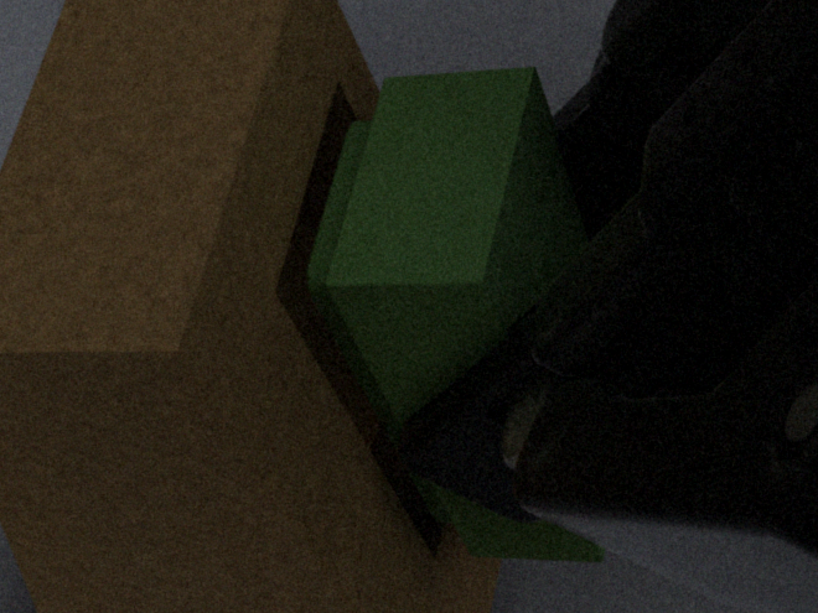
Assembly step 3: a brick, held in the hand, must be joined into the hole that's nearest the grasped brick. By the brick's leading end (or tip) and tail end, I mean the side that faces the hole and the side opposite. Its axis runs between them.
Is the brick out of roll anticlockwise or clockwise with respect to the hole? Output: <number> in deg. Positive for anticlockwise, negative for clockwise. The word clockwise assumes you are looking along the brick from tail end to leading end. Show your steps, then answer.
Across its leading end, its midline runs from (375, 418) to (418, 255)
Matched to the hole, that would run from (376, 418) to (418, 255)
So it's rolled about 0°
Answer: 0
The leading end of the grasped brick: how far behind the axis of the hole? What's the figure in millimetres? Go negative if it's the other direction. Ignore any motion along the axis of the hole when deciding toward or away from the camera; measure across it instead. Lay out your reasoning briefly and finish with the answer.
Leading end at (397, 335), hole at (390, 337)
Gap along the axis ≈ 1.9 mm
Pushed straight in, it lands at (384, 335)
Its miss has a component of 5.3 px toward the viewer
Scale that way ≈ 2.81 px/mm
Offset = 5.3 / 2.81 = 1.9 mm
Answer: -1.9
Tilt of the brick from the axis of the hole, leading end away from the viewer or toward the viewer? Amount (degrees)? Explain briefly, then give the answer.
Leading end at (397, 335)
10 mm back along its center line: (468, 334)
If it were straight, that would be at (468, 334)
The difference has a component of 0.2 px away from the viewer
At about 2.58 px/mm, that's 0.2 / 2.58 = 0.1 mm
Its tail end leans asin(0.1 / 10) = 1° that way, so its leading end points toward the viewer
Answer: toward, 1°
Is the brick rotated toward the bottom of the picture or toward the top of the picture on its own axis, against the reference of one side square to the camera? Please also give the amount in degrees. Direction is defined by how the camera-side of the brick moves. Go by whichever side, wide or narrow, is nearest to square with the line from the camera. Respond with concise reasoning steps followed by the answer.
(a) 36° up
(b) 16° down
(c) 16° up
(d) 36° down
Across its leading end, its midline runs from (375, 418) to (418, 255)
Square to the camera, that would run from (397, 434) to (398, 234)
So it's rolled about 36° toward the top of the picture
Answer: a
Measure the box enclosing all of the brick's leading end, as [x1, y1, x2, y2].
[300, 110, 475, 530]
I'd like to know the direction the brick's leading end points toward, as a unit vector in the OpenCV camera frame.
[-0.90, -0.05, 0.44]
